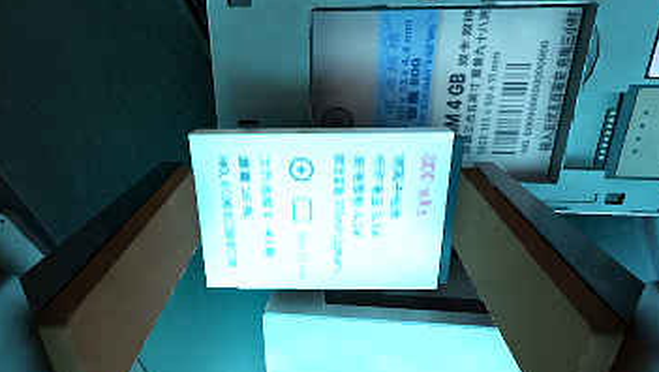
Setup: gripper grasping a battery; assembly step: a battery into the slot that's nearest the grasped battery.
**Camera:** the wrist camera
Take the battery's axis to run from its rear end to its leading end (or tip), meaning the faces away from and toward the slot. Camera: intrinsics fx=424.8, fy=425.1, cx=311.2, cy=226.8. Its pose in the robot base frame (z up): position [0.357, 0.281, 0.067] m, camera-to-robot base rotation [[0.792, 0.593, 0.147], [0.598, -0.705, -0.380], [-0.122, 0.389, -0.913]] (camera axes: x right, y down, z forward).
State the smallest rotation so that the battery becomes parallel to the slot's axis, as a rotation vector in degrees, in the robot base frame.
[0, 0, 0]
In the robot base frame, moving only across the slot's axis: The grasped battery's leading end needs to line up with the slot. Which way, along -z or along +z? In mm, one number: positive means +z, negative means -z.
-1
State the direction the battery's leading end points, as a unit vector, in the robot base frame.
[0.62, -0.79, 0.01]
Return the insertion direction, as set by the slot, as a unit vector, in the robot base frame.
[0.61, -0.79, 0.00]
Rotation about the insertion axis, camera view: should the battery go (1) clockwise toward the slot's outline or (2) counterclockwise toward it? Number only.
1
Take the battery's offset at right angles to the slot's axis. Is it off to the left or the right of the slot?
left
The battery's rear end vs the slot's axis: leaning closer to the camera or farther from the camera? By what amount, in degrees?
farther, 1°
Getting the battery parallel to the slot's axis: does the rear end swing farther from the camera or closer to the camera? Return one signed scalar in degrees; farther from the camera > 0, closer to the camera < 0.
-1
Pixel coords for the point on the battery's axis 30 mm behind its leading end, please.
[324, 146]
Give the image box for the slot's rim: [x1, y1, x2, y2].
[322, 290, 579, 319]
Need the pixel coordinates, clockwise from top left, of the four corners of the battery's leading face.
[212, 278], [440, 279], [445, 290], [207, 288]
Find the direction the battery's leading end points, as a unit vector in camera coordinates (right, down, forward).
[0.02, 0.92, 0.38]
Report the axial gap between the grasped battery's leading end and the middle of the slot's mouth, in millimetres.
4 mm
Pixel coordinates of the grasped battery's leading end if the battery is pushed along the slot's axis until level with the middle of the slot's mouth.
[324, 299]
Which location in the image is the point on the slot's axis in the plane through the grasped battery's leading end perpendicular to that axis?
[445, 288]
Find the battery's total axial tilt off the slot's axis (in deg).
1°
